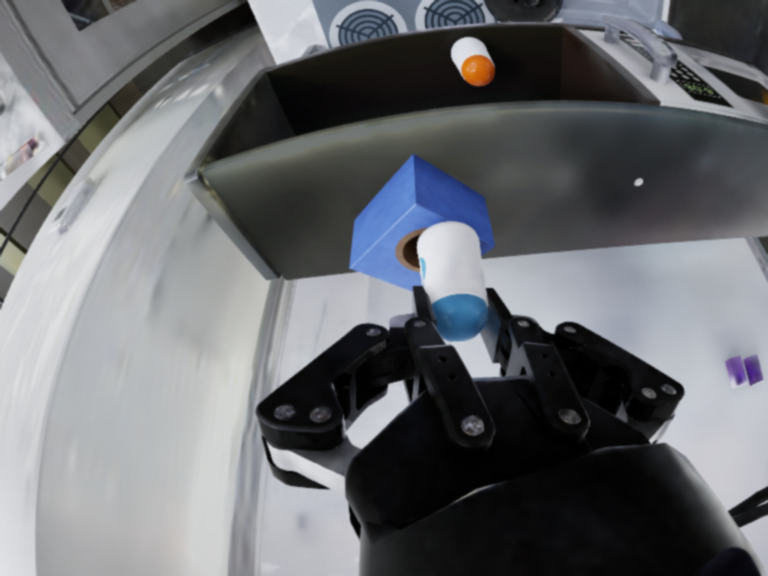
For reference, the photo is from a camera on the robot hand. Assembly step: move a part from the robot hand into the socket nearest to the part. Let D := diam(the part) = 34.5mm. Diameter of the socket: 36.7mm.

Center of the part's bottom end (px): [447, 241]
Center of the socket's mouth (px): [433, 252]
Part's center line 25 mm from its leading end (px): [452, 277]
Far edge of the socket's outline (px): [435, 269]
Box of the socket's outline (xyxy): [402, 232, 464, 269]
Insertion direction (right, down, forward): [0.03, -0.85, 0.52]
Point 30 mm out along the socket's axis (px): [436, 296]
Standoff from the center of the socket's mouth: 3.6 mm
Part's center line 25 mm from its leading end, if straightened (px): [451, 280]
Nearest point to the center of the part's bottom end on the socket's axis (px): [433, 257]
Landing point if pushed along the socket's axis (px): [447, 236]

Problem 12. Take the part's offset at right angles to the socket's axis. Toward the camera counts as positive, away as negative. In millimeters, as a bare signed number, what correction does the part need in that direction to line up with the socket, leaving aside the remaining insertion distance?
-13.3

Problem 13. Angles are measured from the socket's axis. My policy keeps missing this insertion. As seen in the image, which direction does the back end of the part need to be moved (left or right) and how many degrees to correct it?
Left, 2 degrees

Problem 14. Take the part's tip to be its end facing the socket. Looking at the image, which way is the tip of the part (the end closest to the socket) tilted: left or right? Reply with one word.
left

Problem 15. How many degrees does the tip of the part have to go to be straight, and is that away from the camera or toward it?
6°, toward the camera

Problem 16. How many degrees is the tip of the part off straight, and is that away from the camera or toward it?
6°, away from the camera

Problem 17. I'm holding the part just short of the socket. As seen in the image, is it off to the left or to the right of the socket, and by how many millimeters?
To the right, 8.6 mm
